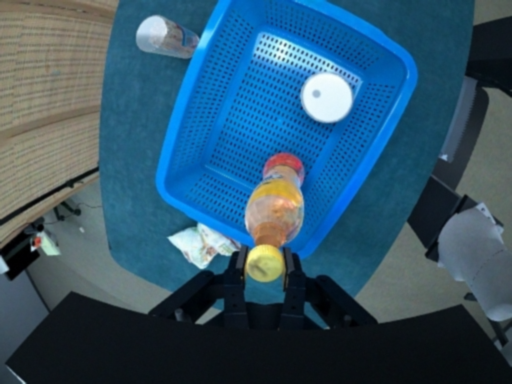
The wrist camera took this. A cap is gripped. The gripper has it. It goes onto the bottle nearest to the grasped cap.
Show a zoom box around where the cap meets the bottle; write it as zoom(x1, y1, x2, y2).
zoom(220, 190, 320, 290)
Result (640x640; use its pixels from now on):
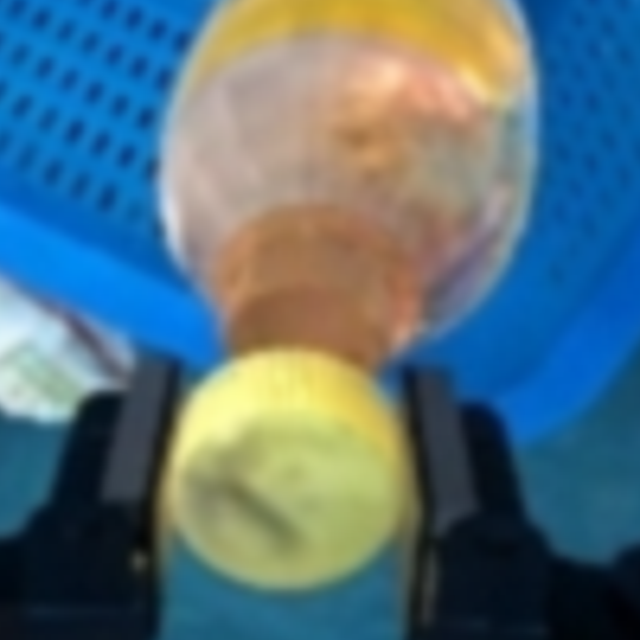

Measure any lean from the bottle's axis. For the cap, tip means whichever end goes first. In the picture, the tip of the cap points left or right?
left

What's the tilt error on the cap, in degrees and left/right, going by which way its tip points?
6° left

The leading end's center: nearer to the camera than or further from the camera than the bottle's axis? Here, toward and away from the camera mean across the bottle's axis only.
further

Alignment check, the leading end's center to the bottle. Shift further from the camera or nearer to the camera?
nearer

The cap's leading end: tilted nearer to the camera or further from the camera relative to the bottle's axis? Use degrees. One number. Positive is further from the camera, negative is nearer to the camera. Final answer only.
+9

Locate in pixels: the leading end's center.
(288,445)

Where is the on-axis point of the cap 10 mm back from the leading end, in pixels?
(288,487)

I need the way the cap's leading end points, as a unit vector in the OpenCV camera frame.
[0.04, -0.28, 0.96]

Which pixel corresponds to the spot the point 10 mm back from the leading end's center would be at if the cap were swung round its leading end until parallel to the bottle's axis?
(278,494)

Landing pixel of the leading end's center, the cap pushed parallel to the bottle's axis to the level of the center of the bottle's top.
(304,371)

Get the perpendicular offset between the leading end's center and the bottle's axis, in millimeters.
4.5

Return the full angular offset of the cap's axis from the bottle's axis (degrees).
10
